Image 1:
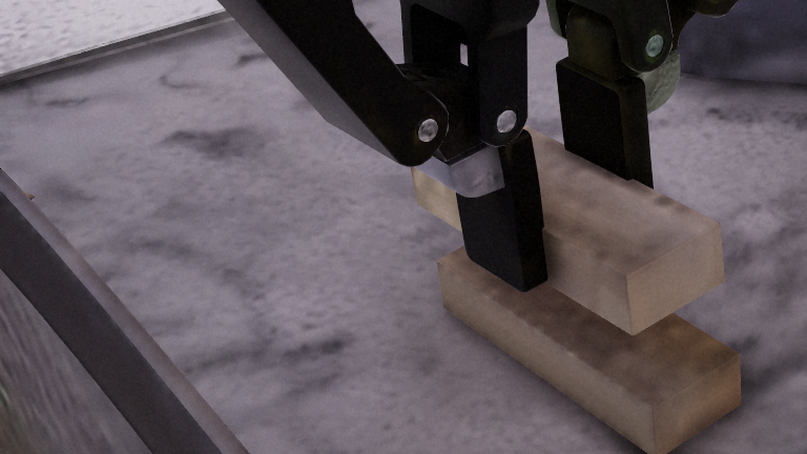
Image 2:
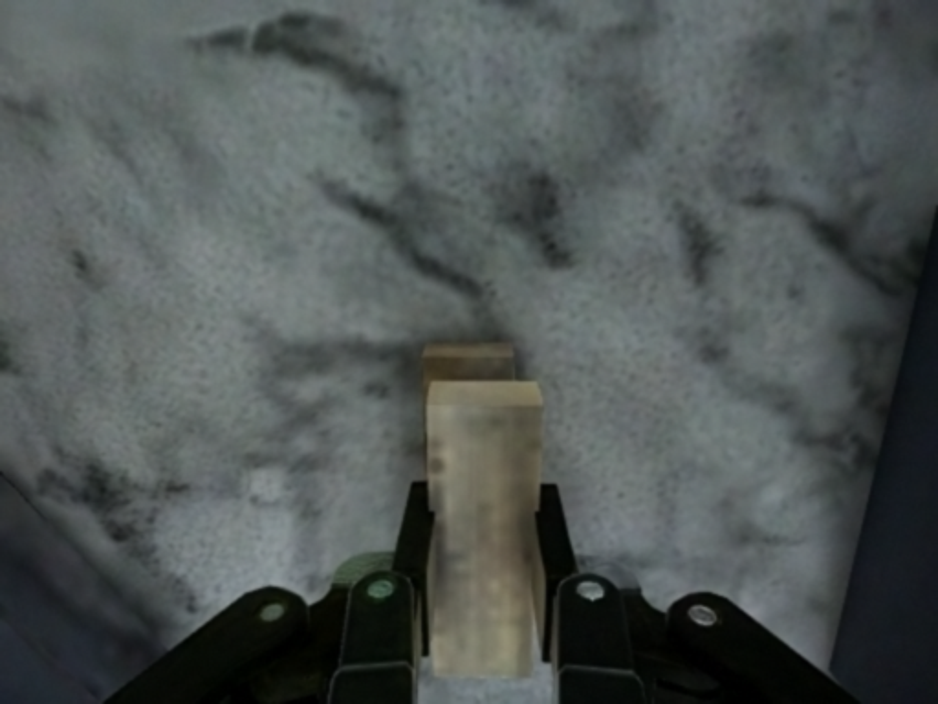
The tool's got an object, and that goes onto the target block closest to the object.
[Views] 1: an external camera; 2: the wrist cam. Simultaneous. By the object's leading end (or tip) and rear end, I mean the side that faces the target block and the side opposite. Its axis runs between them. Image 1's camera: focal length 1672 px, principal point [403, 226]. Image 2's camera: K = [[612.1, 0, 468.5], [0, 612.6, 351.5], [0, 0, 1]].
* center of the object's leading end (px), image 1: [561, 241]
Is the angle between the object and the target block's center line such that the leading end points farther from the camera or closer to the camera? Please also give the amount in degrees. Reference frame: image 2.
closer, 3°
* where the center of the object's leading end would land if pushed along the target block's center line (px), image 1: [568, 312]
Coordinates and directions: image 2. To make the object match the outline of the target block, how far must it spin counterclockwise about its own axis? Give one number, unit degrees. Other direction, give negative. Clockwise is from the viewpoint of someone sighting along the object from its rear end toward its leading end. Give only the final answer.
1
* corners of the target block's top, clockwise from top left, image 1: [433, 260], [517, 214], [742, 352], [652, 410]
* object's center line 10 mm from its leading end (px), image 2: [483, 541]
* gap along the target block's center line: 19.6 mm
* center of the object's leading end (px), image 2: [482, 517]
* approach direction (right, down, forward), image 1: [0.14, 0.81, 0.56]
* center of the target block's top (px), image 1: [579, 303]
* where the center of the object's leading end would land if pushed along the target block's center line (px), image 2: [482, 480]
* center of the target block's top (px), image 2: [469, 482]
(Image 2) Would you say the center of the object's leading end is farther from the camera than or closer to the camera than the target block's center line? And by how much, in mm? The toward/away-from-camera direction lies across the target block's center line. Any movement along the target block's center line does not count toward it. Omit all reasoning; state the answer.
closer, 0.6 mm
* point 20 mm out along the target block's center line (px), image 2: [468, 520]
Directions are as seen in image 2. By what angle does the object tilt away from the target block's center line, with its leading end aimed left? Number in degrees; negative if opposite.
0
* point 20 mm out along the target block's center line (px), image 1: [572, 231]
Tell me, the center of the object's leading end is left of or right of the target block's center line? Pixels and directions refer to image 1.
left
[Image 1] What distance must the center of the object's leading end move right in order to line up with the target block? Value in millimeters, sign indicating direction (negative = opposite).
2.5
